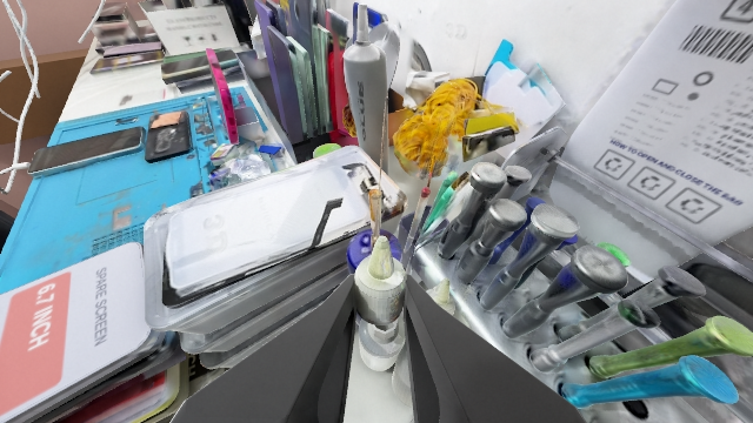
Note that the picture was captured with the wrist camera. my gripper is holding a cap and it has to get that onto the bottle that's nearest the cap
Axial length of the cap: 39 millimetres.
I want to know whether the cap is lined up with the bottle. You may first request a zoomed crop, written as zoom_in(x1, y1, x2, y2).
zoom_in(250, 200, 460, 410)
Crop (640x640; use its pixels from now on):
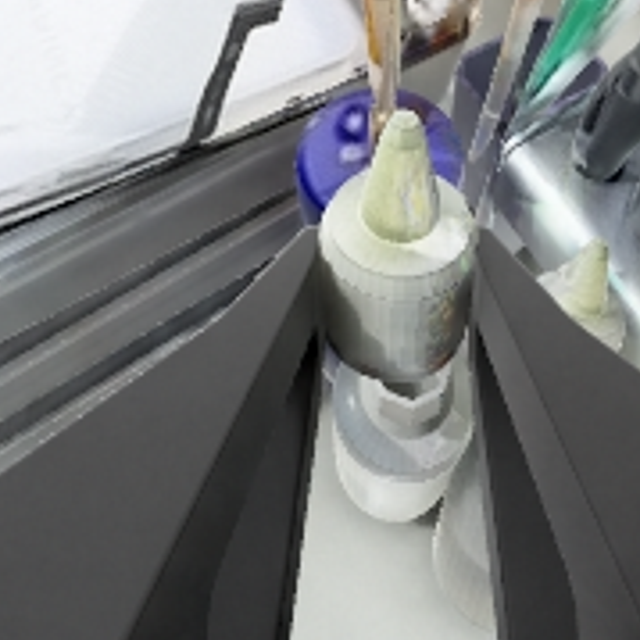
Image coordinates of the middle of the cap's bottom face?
[393, 315]
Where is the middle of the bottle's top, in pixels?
[409, 362]
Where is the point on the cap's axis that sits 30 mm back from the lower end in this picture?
[397, 170]
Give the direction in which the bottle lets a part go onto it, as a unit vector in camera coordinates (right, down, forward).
[0.00, 0.64, 0.77]
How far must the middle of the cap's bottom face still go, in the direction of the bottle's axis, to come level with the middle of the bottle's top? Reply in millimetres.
Hard to tell at this size: about 41 to 59 mm. A closer look would settle it.
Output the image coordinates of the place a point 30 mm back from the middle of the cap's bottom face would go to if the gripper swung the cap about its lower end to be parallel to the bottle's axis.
[395, 232]
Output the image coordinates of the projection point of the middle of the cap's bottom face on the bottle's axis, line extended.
[417, 270]
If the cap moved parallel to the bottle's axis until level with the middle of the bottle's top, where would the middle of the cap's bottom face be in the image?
[391, 398]
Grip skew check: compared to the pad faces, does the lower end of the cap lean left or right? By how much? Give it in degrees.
Left, 1.0 degrees
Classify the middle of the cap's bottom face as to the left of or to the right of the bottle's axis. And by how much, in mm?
Left, 3.9 mm
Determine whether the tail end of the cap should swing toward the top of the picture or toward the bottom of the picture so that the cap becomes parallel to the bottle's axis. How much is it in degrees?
Down, 18.5 degrees
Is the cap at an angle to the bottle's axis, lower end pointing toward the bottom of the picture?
Yes
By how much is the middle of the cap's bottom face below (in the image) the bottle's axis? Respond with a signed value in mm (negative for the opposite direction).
+7.1
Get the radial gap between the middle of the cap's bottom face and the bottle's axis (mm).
8.1 mm
